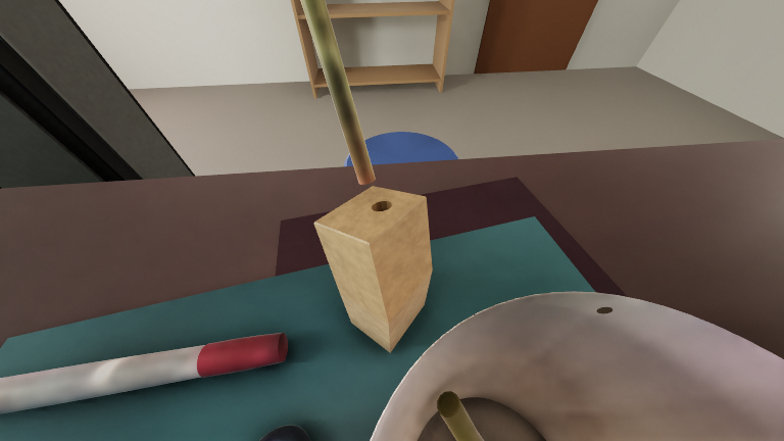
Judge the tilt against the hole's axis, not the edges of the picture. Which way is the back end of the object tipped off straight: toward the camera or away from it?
The back end is tipped away from the camera.

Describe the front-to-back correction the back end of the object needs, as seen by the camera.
Leaning toward the camera

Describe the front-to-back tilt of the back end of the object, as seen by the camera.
Leaning away from the camera

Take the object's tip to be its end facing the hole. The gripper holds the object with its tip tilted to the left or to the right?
The tip is tilted to the right.

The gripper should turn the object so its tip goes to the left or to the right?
So the tip goes to the left.

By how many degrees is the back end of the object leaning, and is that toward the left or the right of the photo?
4°, toward the left.

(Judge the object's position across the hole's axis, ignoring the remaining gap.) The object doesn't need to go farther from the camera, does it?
No, it doesn't.

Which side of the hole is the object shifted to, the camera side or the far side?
The far side, 9.9 mm.

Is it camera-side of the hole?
No.

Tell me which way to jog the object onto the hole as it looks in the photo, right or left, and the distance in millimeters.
Right, 3.1 millimeters
